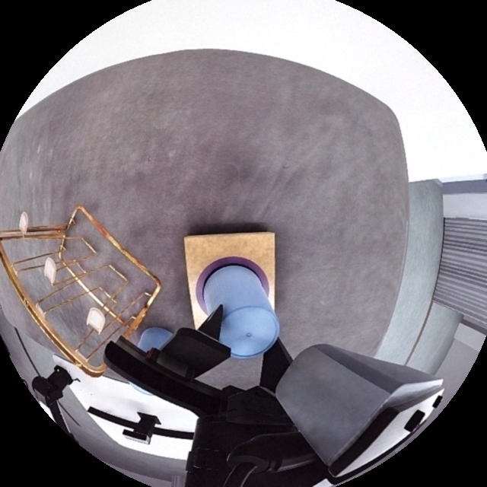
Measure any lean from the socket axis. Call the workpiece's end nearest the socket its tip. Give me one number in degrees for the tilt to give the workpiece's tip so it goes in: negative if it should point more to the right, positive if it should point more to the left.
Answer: -3.1°
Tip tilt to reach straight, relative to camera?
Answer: 2.7° toward the camera.
